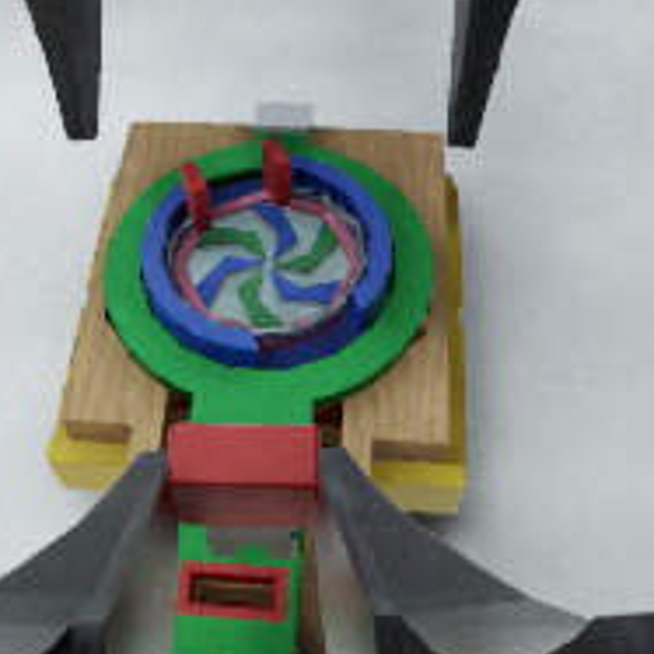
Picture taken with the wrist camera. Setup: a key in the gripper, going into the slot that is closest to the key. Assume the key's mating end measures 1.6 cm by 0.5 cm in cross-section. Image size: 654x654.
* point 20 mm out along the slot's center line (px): [224, 559]
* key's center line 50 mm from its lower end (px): [244, 458]
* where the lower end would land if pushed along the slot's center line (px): [258, 577]
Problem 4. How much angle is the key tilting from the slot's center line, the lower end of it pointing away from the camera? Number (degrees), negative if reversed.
4.5
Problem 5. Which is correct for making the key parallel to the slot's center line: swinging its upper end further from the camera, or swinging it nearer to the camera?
further
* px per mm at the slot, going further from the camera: 4.5
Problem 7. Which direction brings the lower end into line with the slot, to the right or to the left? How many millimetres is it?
left, 6.0 mm
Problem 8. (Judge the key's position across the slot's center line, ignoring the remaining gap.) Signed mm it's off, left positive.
-6.0 mm
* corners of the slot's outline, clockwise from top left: [192, 572], [275, 579], [272, 608], [189, 602]
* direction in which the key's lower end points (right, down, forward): [0.00, 0.45, 0.89]
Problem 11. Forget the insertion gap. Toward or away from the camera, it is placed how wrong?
Too far away from the camera
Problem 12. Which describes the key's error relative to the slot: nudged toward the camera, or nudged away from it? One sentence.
It's nudged away from the camera.
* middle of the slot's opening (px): [232, 590]
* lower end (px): [254, 551]
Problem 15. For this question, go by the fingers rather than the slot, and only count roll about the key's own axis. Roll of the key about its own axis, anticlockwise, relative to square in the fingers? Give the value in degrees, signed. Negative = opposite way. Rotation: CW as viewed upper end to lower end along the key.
-2.3
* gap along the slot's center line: 16.3 mm
